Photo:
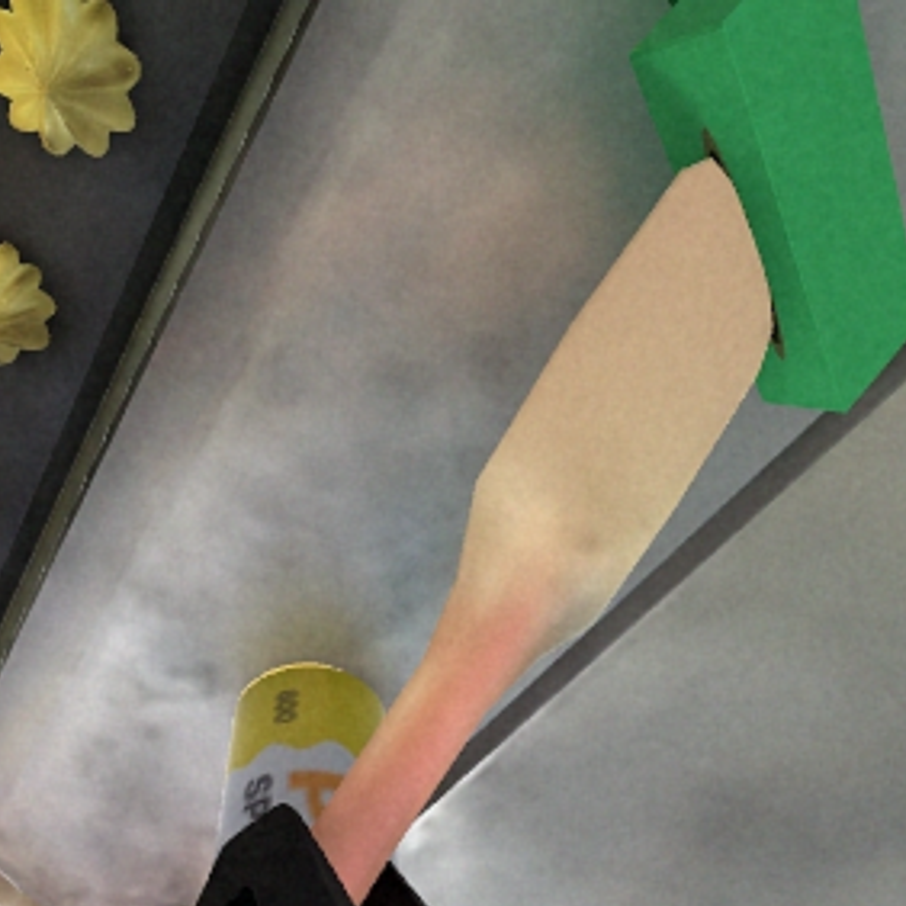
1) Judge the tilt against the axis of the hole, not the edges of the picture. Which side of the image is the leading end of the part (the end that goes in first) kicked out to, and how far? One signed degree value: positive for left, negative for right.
7°

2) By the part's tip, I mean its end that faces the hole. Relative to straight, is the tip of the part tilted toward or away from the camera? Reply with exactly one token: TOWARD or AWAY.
AWAY

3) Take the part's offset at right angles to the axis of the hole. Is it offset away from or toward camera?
Toward
